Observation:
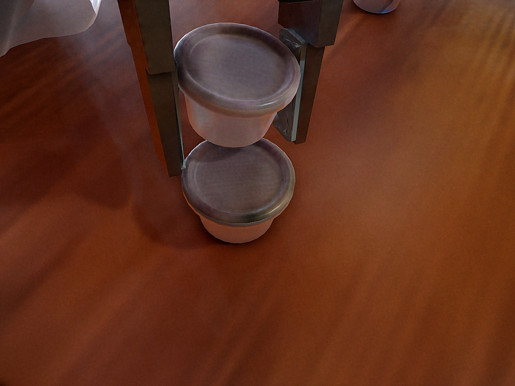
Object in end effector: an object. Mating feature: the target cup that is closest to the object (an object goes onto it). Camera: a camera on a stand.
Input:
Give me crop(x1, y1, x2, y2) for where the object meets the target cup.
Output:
crop(120, 30, 400, 310)
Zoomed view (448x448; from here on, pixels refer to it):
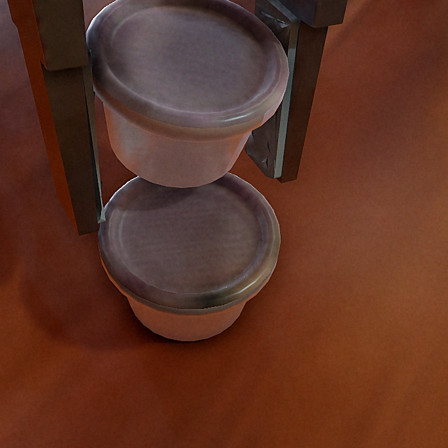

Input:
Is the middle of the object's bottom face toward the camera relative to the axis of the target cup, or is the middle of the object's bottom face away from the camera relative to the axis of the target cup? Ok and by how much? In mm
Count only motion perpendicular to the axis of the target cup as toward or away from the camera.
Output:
19 mm away

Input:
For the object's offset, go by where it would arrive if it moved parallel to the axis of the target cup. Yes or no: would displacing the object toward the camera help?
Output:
Yes

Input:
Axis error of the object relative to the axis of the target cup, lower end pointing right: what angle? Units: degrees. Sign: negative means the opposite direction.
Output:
-6

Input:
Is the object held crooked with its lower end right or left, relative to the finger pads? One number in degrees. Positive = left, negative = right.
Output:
0

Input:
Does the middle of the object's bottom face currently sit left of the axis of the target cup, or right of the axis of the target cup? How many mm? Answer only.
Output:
4 mm left

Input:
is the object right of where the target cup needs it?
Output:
no
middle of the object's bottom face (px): (174, 139)
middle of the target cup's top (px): (190, 228)
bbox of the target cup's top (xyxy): [97, 161, 281, 306]
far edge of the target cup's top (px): (191, 161)
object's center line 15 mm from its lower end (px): (182, 90)
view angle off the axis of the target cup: 38°
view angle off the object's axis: 44°
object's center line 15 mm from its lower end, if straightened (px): (175, 88)
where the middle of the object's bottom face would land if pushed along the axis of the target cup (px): (174, 164)
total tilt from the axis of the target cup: 7°
